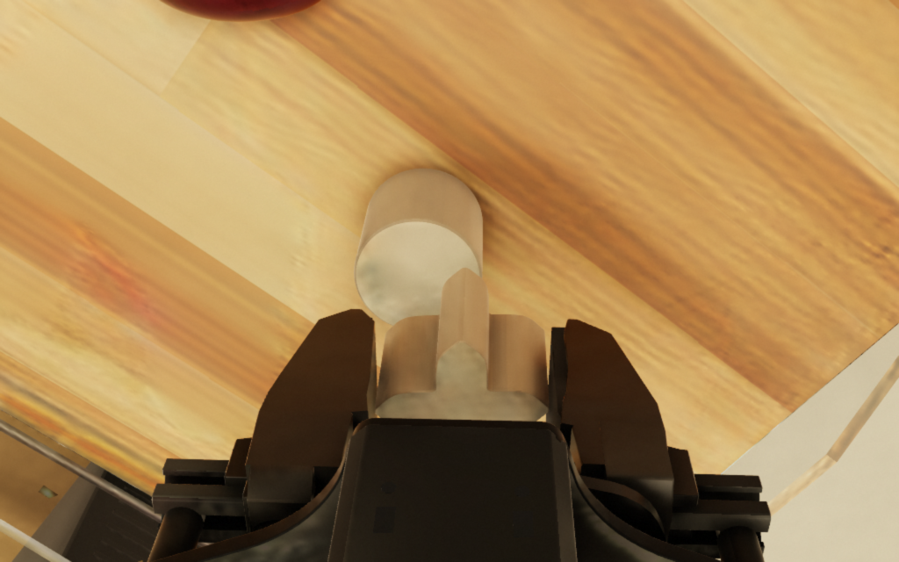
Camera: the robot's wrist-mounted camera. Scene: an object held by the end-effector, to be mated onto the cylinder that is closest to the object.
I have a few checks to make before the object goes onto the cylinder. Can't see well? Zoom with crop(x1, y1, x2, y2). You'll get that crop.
crop(280, 70, 710, 500)
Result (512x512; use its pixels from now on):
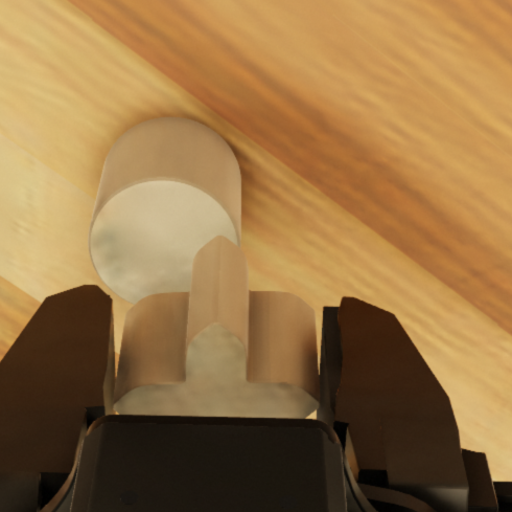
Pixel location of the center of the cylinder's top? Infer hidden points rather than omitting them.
[163, 247]
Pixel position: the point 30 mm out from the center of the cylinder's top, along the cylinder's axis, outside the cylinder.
[153, 333]
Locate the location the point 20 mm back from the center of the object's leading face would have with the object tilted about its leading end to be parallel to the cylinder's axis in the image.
[217, 378]
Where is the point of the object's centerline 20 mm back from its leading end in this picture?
[216, 387]
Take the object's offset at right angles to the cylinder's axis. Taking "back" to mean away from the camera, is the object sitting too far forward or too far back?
too far back
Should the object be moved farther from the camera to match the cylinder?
No
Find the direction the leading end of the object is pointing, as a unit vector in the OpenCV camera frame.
[0.04, -0.57, 0.82]
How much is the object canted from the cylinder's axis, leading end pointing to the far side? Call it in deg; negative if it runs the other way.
-6
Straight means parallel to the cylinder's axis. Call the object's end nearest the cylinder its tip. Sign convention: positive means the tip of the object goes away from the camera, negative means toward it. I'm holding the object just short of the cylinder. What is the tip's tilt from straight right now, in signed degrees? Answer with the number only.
-6
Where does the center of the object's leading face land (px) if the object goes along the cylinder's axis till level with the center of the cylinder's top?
[221, 262]
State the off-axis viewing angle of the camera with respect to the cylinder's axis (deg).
29°
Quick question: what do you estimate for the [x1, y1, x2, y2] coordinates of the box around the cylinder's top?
[87, 178, 240, 313]
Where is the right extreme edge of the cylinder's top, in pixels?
[240, 253]
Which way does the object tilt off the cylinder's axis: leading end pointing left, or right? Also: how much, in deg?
0°
